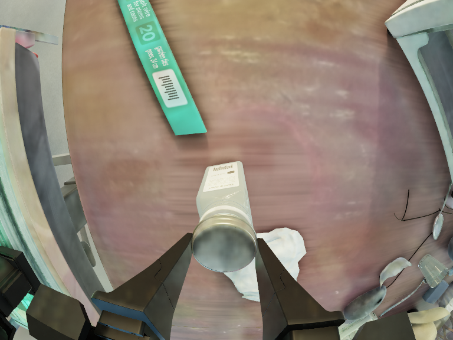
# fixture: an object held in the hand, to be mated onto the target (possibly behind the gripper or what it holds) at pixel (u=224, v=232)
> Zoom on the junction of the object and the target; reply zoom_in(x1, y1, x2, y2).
zoom_in(170, 170, 280, 280)
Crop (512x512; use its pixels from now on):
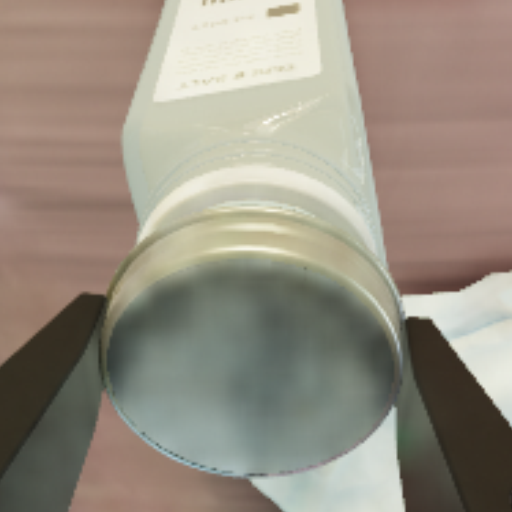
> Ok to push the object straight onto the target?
Yes. It's lined up and straight, so slide it straight on.
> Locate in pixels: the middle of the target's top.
[254, 291]
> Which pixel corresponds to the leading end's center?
[253, 330]
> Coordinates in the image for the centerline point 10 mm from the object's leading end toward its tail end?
[250, 373]
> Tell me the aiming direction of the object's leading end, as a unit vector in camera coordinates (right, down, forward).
[0.04, -0.33, 0.94]
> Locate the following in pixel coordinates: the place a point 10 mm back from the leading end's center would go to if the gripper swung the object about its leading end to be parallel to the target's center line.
[252, 372]
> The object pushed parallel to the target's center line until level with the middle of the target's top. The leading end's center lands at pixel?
[255, 292]
